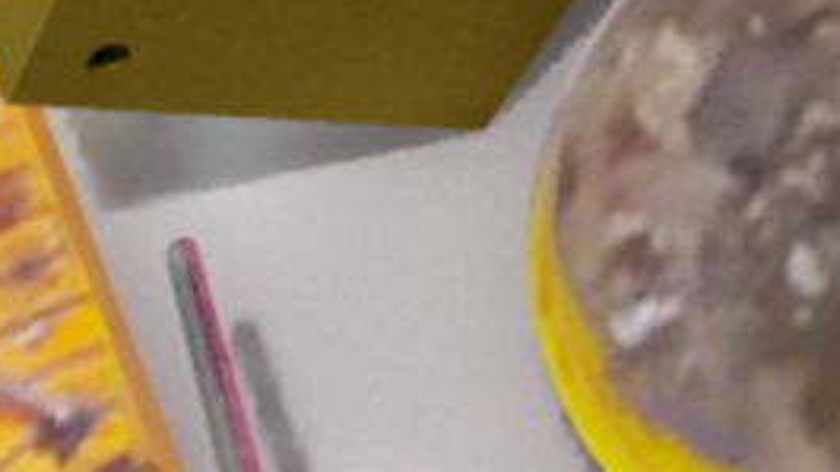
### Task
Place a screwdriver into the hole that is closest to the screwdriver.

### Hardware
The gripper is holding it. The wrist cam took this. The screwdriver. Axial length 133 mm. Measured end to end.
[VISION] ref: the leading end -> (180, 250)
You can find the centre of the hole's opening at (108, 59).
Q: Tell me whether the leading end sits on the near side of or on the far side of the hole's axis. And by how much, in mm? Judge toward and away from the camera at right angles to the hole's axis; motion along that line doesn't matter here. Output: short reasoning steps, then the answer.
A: Leading end at (180, 250), hole at (108, 59)
Gap along the axis ≈ 22.6 mm
Pushed straight in, it lands at (119, 102)
Its miss has a component of 44.1 px to the far side
Scale that way ≈ 5.48 px/mm
Offset = 44.1 / 5.48 = 8.0 mm
=> 8.0 mm to the far side
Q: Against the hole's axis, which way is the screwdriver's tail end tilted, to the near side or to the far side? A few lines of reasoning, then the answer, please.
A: If it were straight, the screwdriver would be seen about 56° from end-on
It's seen about 39° from end-on
Its tail end leans 56 - 39 = 17° to the near side, so its leading end points to the far side
=> Near side
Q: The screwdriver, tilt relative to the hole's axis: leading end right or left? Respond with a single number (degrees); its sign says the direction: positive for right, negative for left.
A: +3
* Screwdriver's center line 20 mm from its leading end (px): (217, 372)
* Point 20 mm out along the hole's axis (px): (162, 190)
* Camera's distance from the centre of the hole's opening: 22.1 cm
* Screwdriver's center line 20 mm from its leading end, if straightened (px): (242, 401)
